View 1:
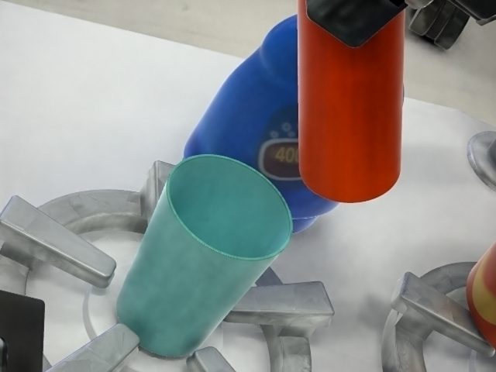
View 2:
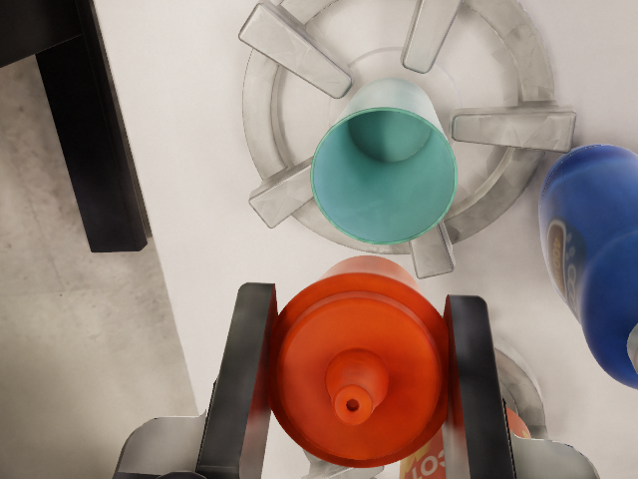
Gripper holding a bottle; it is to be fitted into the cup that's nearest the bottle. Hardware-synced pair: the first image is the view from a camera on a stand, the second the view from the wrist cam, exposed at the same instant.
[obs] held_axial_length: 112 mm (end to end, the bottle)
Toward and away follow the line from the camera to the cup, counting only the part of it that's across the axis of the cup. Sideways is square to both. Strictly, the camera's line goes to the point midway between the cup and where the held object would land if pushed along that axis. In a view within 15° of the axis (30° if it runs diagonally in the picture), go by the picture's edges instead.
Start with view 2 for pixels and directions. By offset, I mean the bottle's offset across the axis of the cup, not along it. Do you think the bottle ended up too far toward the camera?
No
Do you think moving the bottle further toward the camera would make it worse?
No
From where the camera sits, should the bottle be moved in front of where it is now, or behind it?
in front
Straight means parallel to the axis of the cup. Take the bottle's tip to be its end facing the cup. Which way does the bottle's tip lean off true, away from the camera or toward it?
Away
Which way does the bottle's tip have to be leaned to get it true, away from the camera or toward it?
Toward
